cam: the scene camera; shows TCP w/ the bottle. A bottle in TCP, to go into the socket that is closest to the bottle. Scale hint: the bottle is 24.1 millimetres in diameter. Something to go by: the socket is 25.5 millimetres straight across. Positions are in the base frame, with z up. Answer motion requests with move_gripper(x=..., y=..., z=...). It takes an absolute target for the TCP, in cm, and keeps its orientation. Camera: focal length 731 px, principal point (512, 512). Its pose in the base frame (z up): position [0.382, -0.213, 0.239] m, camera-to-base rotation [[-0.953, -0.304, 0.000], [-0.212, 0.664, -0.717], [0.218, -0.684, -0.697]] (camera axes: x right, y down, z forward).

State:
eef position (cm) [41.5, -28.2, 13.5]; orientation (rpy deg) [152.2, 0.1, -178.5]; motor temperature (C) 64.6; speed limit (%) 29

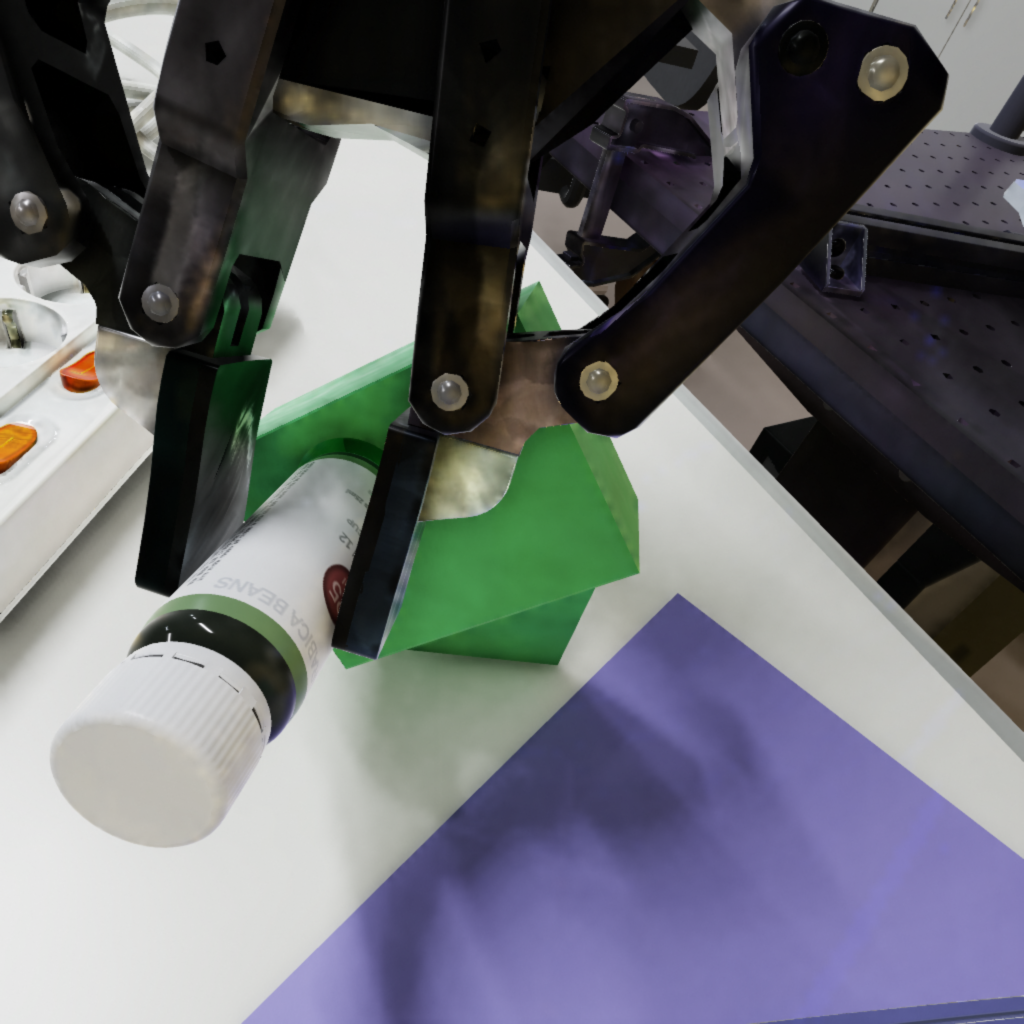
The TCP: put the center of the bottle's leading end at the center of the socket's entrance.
move_gripper(x=41.5, y=-28.4, z=13.5)
